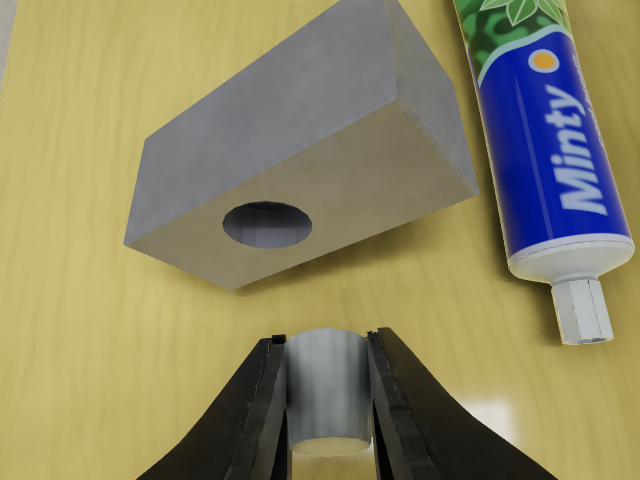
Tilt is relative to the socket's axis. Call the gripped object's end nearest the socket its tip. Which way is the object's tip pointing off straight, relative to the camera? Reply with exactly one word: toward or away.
away
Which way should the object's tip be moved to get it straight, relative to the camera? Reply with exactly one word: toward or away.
toward
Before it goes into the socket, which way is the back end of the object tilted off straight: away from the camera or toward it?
The back end is tilted 6.4° toward the camera.
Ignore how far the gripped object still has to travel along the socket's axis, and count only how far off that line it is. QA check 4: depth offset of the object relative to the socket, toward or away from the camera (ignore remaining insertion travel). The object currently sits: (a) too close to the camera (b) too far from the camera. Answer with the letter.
a
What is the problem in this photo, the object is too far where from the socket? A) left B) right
B
